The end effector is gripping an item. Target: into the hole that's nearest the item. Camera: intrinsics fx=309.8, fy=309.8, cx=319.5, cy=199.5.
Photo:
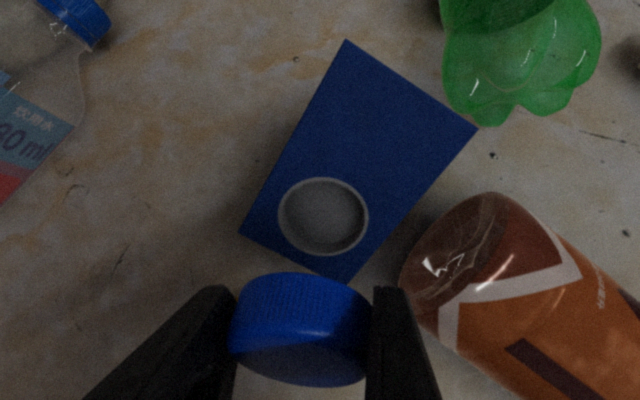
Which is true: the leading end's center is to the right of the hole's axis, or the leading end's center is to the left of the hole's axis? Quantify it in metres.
left, 0.0011 m

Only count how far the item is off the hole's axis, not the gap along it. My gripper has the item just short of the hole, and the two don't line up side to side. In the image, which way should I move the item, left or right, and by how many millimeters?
Right, 1.1 mm

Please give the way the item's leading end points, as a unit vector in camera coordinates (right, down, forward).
[0.14, -0.68, 0.72]

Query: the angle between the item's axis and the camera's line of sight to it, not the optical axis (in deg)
63.7 deg

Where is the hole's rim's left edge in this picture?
[281, 213]

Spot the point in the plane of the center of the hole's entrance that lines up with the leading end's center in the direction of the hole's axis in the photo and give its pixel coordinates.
[321, 208]

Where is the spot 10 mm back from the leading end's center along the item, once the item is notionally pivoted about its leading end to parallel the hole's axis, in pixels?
[300, 350]

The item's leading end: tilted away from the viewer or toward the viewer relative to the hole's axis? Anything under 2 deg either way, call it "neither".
toward

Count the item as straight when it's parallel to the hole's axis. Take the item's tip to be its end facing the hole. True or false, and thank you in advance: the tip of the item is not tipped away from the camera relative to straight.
True

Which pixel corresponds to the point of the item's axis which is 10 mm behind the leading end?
[297, 358]

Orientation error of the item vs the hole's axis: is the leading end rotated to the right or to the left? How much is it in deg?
right, 2.3 deg

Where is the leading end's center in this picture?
[306, 310]

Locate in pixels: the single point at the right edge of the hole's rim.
[364, 224]

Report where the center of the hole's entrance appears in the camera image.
[322, 219]

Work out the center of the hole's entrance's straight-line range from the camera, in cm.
11.3 cm

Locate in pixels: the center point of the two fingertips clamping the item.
[299, 312]

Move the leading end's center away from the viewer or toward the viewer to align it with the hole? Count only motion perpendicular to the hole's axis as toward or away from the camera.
away

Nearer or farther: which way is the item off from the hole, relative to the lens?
Nearer
